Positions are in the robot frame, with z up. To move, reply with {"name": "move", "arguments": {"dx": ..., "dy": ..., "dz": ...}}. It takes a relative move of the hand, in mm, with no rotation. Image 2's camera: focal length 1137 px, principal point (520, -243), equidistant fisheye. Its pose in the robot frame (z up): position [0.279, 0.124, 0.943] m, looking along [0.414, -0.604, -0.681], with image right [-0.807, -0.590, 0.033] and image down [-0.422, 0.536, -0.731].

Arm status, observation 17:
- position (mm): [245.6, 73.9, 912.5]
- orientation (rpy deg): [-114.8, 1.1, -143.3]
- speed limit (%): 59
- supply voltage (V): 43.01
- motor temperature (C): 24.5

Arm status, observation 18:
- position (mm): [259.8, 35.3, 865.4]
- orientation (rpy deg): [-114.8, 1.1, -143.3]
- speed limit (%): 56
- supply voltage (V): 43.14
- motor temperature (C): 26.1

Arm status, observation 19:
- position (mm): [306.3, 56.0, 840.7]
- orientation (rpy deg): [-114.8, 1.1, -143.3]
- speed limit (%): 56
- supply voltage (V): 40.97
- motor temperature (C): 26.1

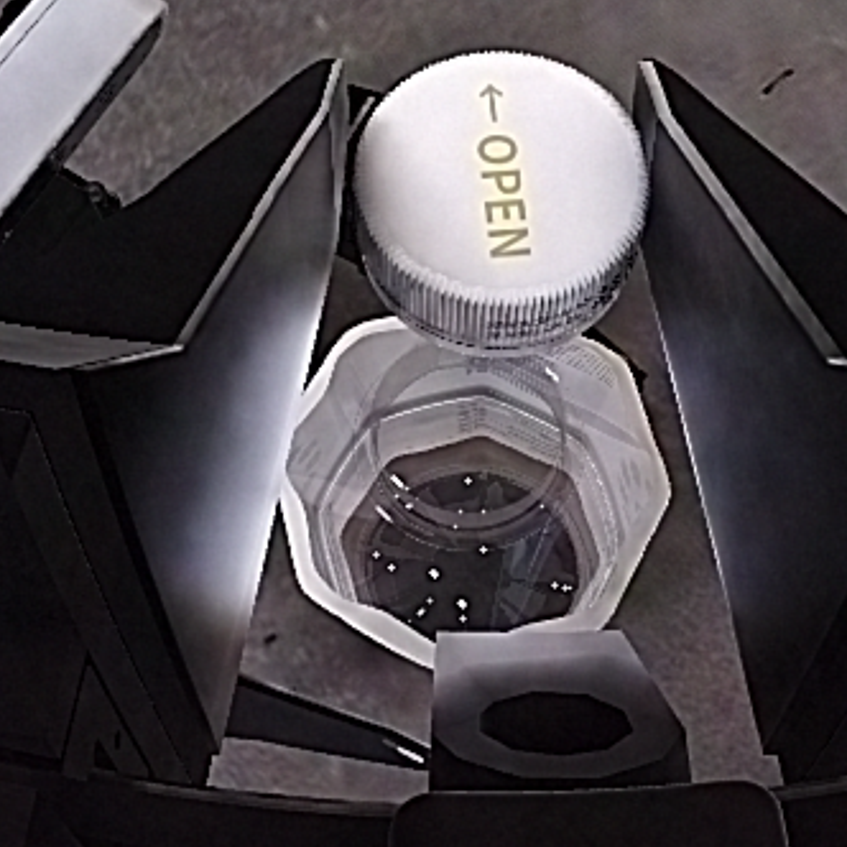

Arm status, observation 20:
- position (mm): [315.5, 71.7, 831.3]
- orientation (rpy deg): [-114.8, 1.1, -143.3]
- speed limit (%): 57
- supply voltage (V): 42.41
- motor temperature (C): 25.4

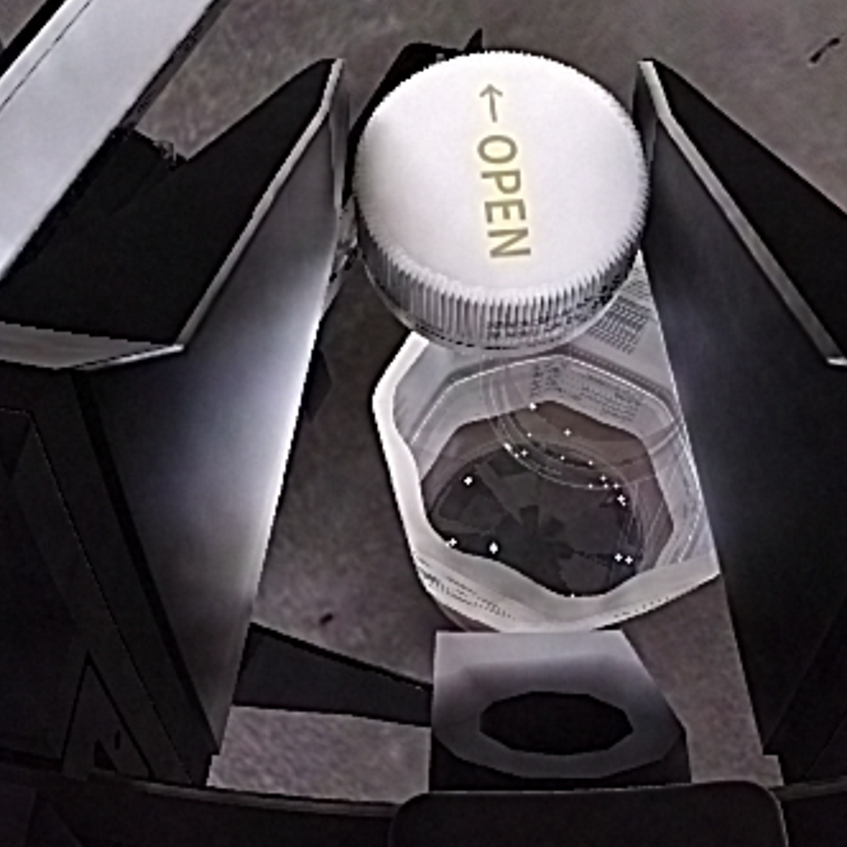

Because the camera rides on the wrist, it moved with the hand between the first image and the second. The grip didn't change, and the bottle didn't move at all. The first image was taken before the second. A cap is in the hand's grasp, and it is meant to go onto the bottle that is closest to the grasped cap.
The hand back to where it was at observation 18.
{"name": "move", "arguments": {"dx": -55.7, "dy": -36.4, "dz": 34.1}}

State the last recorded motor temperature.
25.4 C

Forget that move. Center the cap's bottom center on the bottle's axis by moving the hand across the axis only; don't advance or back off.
{"name": "move", "arguments": {"dx": -15.8, "dy": -1.8, "dz": 0.0}}
